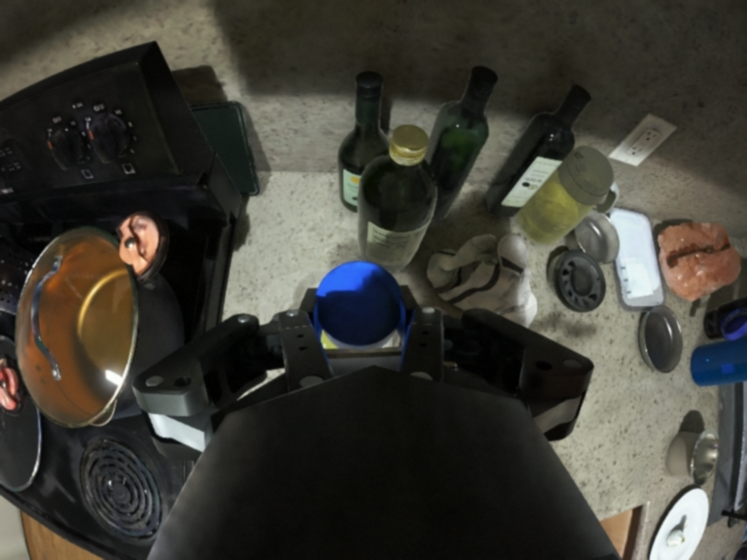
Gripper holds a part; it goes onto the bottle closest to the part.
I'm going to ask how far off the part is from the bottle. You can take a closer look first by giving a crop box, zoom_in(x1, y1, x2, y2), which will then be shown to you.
zoom_in(260, 260, 470, 470)
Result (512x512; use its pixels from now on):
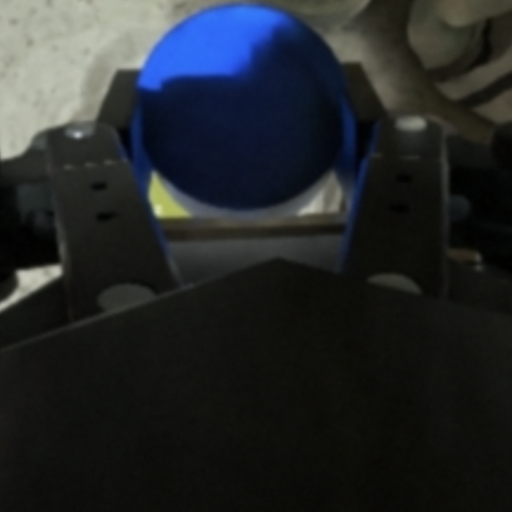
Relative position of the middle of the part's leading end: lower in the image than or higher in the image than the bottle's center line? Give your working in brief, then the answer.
Lower end at (243, 137), bottle at (149, 95)
Gap along the axis ≈ 22.2 mm
Pushed straight on, it lands at (241, 154)
Its miss has a component of 57.5 px toward the bottom of the picture
Scale that way ≈ 3.92 px/mm
Offset = 57.5 / 3.92 = 14.7 mm
Final answer: Lower
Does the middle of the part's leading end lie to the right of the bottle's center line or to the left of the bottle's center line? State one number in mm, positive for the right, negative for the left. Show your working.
Lower end at (243, 137), bottle at (149, 95)
Gap along the axis ≈ 22.2 mm
Pushed straight on, it lands at (241, 154)
Its miss has a component of 93.5 px to the right
Scale that way ≈ 4.0 px/mm
Offset = 93.5 / 4.0 = 23.4 mm
Final answer: 23.4
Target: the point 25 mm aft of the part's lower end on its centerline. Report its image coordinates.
(243, 103)
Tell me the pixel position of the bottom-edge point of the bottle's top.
(147, 167)
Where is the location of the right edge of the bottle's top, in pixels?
(222, 96)
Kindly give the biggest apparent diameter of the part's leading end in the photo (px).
189 px
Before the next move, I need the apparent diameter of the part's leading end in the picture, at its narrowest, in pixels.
181 px
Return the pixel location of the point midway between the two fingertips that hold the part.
(241, 106)
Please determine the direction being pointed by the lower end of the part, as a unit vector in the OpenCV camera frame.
[-0.04, 0.36, 0.93]
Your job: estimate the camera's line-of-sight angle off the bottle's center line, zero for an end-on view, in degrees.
15°
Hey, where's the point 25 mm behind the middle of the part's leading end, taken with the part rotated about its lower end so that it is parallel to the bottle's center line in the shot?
(245, 112)
